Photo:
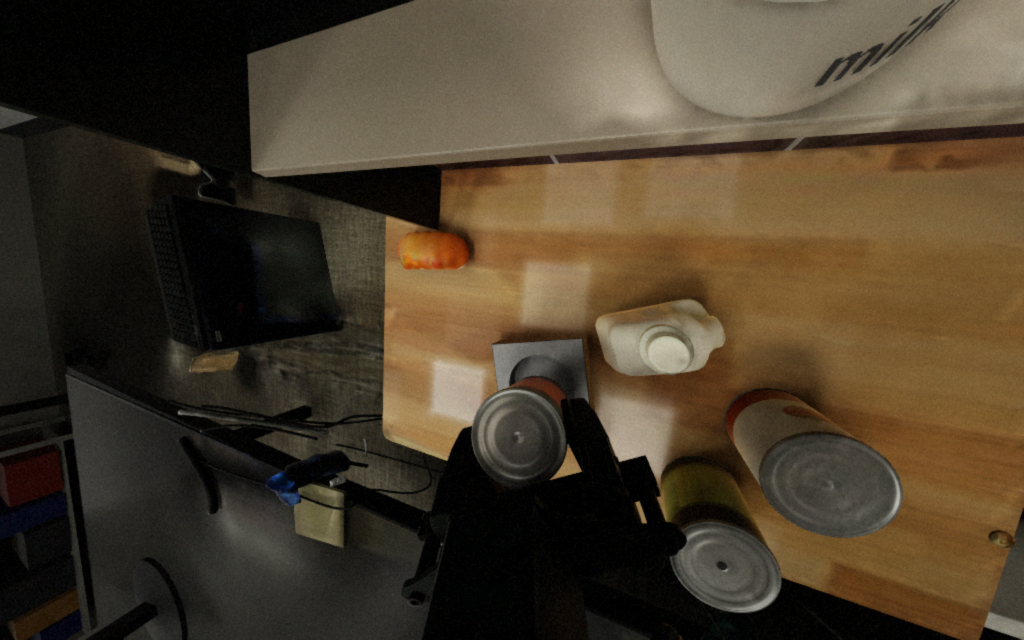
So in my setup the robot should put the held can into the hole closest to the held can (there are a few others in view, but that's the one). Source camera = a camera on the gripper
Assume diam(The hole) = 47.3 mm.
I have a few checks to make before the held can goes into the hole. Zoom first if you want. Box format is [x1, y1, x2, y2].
[430, 290, 650, 510]
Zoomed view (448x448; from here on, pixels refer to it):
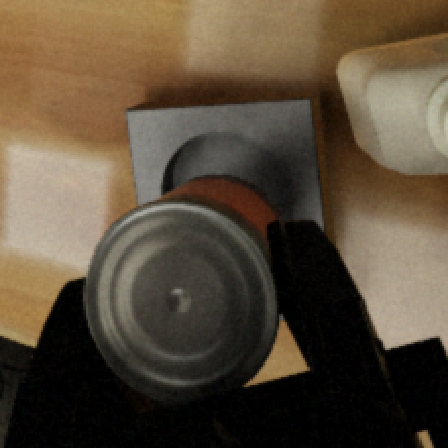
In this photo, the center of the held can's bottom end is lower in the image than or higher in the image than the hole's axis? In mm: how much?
Lower, 7.6 mm
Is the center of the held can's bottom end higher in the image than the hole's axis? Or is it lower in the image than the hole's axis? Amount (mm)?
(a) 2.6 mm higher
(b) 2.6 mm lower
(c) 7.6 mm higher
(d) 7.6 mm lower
d
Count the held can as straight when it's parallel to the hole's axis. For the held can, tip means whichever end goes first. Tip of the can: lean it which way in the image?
Right
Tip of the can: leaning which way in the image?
Left
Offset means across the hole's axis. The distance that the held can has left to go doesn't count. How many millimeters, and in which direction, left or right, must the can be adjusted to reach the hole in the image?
4.2 mm, left
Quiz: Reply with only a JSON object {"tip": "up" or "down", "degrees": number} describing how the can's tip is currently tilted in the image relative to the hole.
{"tip": "down", "degrees": 10.9}
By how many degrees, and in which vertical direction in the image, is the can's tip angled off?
10.9° down
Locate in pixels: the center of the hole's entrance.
[225, 199]
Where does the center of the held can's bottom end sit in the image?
[219, 244]
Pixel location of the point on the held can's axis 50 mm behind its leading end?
[187, 287]
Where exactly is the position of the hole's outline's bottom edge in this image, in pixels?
[224, 265]
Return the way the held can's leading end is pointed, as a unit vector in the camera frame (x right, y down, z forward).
[0.23, 0.09, 0.97]
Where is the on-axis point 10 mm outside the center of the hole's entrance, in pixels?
[216, 209]
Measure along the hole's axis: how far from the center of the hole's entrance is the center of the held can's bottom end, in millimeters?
19.9 mm
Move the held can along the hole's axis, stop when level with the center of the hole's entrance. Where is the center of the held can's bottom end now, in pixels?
[236, 222]
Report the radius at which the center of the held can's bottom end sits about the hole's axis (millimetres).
8.7 mm
